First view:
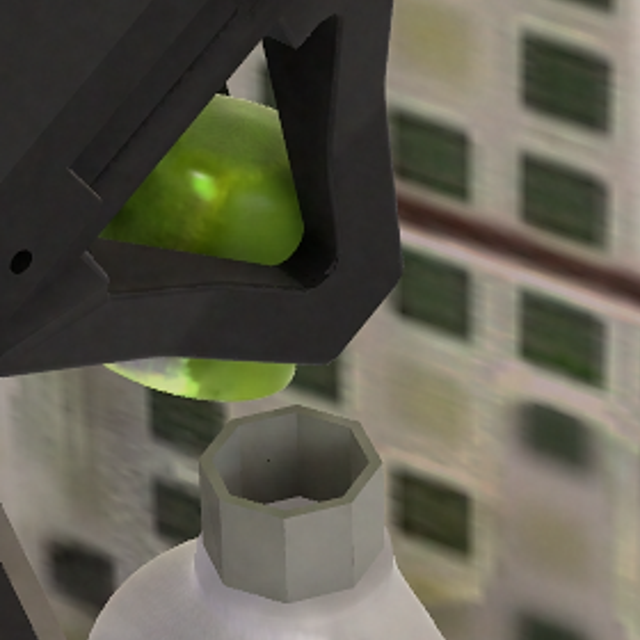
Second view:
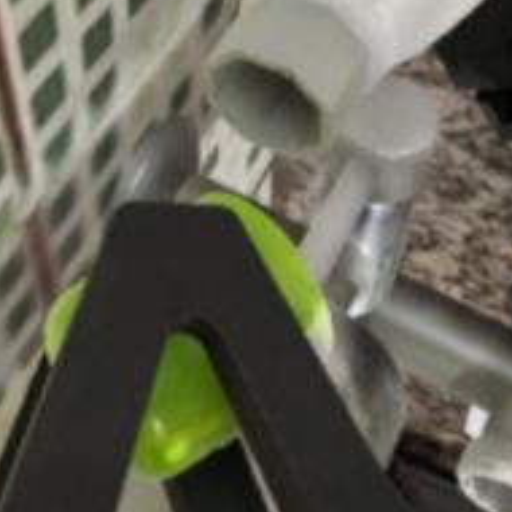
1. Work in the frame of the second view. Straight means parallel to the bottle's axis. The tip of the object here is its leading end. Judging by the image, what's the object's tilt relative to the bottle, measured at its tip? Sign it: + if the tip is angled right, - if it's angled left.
21.6°
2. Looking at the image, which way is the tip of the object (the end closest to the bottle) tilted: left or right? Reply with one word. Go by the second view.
right
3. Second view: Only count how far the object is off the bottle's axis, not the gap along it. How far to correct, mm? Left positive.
11.8 mm
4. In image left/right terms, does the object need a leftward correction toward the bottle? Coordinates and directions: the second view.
Yes
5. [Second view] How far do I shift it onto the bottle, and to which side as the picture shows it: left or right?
11.8 mm to the left
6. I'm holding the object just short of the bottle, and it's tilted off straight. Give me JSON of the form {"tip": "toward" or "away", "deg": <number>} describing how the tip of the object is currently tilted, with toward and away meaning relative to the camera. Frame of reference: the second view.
{"tip": "away", "deg": 2.4}
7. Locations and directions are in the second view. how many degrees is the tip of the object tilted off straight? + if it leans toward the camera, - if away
-2.4°
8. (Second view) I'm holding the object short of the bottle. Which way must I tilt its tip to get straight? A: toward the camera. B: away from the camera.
A
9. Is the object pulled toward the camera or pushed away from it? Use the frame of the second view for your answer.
pushed
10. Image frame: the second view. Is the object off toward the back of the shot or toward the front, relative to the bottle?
Toward the back
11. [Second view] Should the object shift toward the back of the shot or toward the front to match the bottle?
Toward the front
